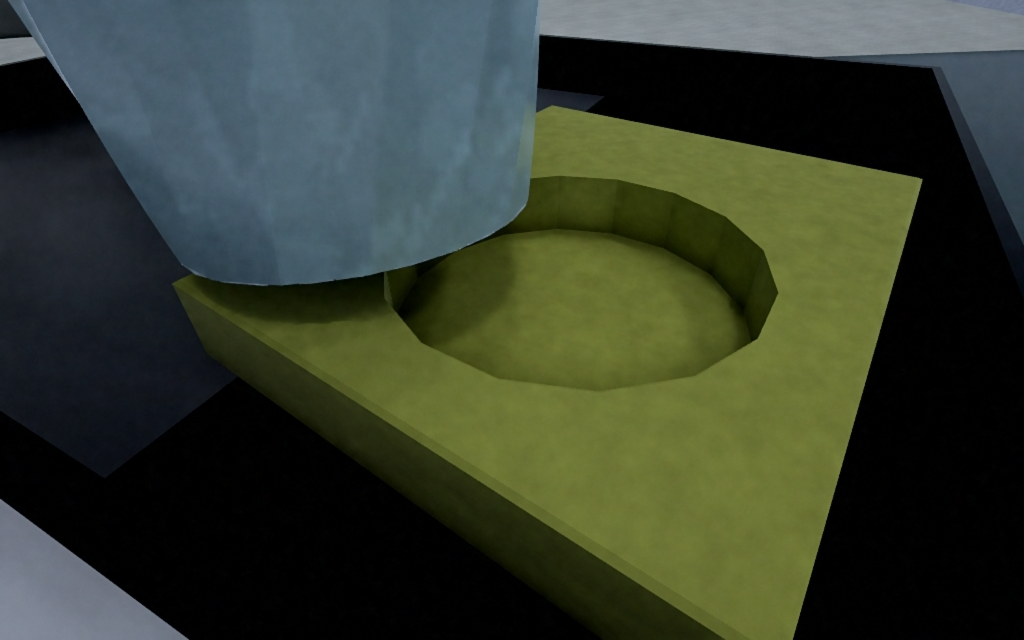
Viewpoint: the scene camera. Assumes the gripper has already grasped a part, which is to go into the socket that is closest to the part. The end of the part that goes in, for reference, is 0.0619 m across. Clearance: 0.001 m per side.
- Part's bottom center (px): (362, 209)
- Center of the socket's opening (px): (573, 252)
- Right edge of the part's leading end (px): (528, 189)
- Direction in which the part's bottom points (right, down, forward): [0.09, 0.86, 0.51]
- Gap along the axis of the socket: 5 mm
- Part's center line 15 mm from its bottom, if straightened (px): (344, 122)
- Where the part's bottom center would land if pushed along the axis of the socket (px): (367, 234)
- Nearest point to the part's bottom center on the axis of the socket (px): (575, 226)
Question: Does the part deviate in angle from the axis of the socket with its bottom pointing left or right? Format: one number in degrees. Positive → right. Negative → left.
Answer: +4
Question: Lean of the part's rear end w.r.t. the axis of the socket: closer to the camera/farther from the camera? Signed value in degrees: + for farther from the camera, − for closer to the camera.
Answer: +8
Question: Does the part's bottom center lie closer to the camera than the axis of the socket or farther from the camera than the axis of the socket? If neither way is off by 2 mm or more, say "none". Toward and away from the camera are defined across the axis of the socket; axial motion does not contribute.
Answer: Farther
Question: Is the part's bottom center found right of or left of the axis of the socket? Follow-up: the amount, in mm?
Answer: 36 mm left
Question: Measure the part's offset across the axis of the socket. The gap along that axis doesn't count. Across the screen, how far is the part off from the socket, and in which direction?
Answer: 36 mm to the left
